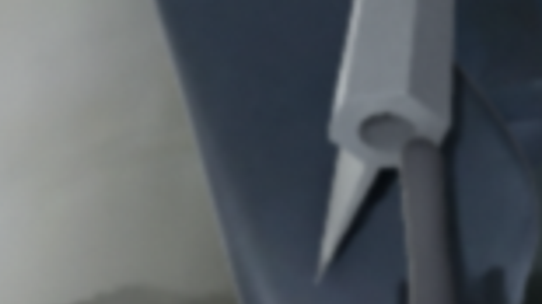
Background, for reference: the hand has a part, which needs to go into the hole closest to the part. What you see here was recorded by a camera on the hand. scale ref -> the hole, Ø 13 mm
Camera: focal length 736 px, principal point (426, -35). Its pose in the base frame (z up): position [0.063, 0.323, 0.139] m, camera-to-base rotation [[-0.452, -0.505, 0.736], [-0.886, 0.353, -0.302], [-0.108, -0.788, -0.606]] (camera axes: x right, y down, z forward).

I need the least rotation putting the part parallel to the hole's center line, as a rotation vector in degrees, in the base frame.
[1, 1, -7]
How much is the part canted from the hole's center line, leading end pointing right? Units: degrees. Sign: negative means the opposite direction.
-7
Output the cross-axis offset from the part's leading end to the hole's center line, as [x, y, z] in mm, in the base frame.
[3.3, 5.7, 2.4]
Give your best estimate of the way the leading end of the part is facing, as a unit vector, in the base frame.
[0.92, -0.39, 0.02]
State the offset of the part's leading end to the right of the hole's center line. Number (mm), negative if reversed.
6.9
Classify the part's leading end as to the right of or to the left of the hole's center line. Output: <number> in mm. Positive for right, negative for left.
6.9
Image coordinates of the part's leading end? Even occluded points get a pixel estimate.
(419, 143)
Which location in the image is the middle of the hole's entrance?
(388, 133)
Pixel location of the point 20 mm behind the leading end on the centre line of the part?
(426, 226)
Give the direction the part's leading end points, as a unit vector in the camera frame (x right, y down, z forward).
[-0.07, -0.62, 0.78]
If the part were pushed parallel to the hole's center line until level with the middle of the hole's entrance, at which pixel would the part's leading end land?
(419, 139)
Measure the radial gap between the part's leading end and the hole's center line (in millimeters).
7.0
